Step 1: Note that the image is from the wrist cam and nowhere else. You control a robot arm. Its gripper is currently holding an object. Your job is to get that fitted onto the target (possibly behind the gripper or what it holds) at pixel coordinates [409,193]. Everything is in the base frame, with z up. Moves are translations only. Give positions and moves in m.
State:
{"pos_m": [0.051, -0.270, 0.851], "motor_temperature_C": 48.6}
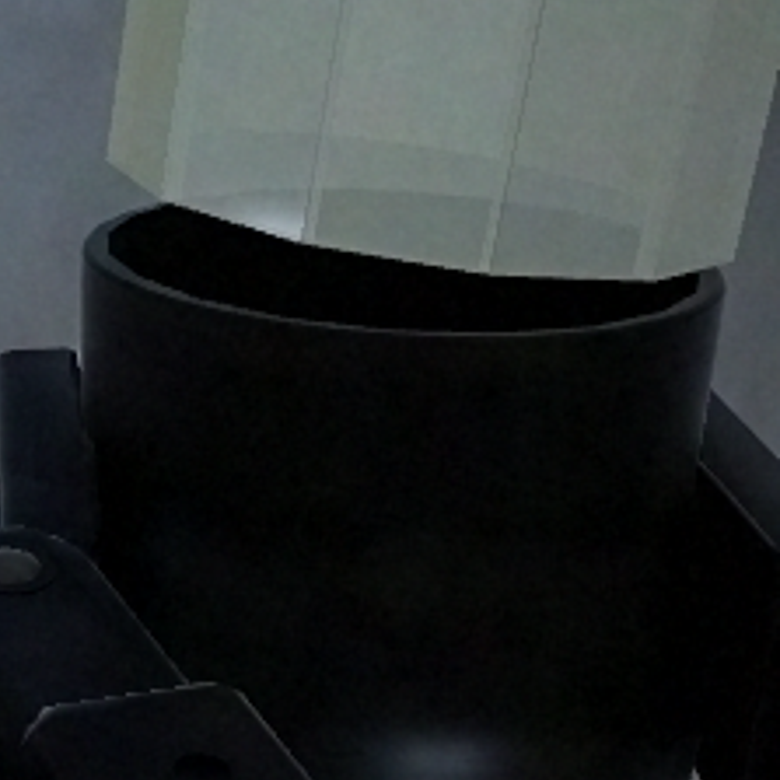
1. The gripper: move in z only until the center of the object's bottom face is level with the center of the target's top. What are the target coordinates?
[0.051, -0.270, 0.844]
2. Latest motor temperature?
48.6 C
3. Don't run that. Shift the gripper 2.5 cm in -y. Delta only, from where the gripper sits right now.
[0.000, -0.025, 0.000]
